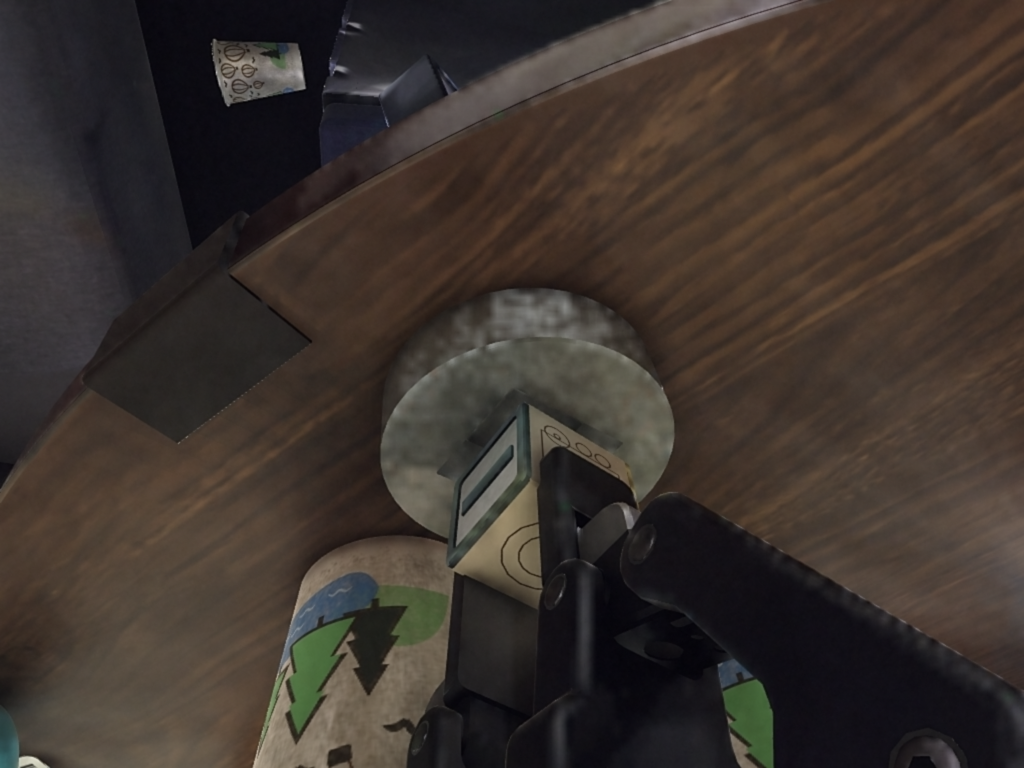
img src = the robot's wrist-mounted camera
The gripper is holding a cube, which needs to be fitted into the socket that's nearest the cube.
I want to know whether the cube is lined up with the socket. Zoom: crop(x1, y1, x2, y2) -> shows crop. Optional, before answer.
crop(300, 270, 690, 660)
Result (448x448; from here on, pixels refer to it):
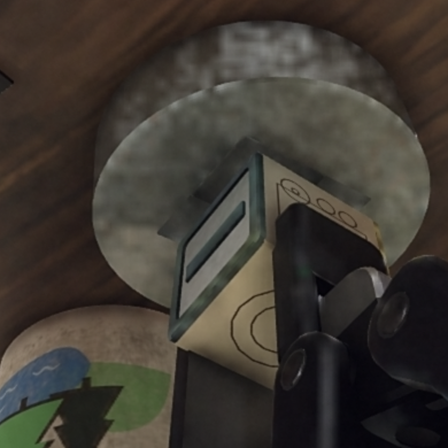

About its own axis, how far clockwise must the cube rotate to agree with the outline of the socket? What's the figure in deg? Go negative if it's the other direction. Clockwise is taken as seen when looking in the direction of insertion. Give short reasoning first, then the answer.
Across its leading end, its midline runs from (215, 198) to (335, 266)
Matched to the socket, that would run from (215, 197) to (334, 267)
So it's rolled about 1° anticlockwise
=> 1

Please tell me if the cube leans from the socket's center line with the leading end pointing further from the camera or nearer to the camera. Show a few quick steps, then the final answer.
If it were straight, the cube would be seen about 47° from end-on
It's seen about 37° from end-on
Its tail end leans 47 - 37 = 10° nearer to the camera, so its leading end points further from the camera
=> Further

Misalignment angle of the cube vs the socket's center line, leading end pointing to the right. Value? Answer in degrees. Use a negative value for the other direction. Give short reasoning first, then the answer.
Leading end at (276, 233)
10 mm back along its center line: (278, 263)
If it were straight, that would be at (283, 269)
The difference has a component of 3.8 px to the left
At about 4.98 px/mm, that's 3.8 / 4.98 = 0.8 mm
Its tail end leans asin(0.8 / 10) = 5° that way, so its leading end points to the right
=> 5

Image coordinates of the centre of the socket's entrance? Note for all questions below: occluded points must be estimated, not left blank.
(263, 216)

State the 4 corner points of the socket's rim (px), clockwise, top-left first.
(244, 134), (372, 198), (280, 285), (155, 233)

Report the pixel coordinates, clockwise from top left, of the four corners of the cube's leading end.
(256, 147), (378, 221), (294, 309), (176, 245)

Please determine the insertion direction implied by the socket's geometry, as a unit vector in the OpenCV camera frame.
[-0.10, -0.63, 0.77]

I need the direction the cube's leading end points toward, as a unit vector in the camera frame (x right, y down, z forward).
[0.00, -0.49, 0.87]

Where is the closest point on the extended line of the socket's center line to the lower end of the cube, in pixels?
(267, 234)

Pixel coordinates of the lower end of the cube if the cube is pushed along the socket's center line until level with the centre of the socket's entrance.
(273, 214)
